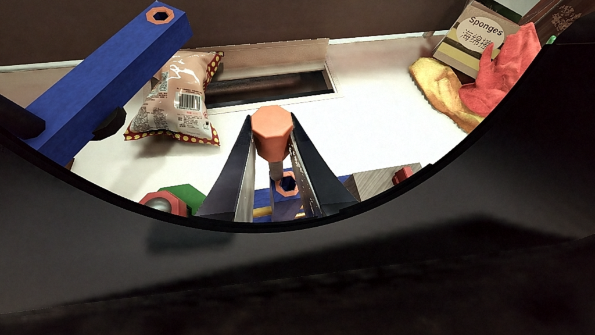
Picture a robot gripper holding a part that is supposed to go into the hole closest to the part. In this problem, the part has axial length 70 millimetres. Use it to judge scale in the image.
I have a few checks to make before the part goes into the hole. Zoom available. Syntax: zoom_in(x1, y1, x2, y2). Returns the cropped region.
zoom_in(230, 140, 330, 240)
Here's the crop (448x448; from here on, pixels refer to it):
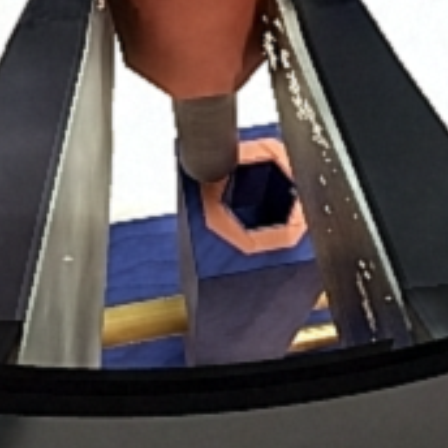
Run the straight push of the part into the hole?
No. Swing the part's tail end 4° to the right and 4° nearer to the camera, pivoting on its bottom. Move the part 9.1 mm to the right and 3.4 mm nearer to the camera. Then push it straight in.
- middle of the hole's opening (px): [260, 194]
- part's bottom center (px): [210, 167]
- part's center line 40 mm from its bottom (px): [199, 49]
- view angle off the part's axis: 24°
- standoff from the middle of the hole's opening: 0.7 mm
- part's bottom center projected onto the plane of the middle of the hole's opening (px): [210, 168]
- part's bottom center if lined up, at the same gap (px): [260, 192]
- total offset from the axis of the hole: 9.8 mm
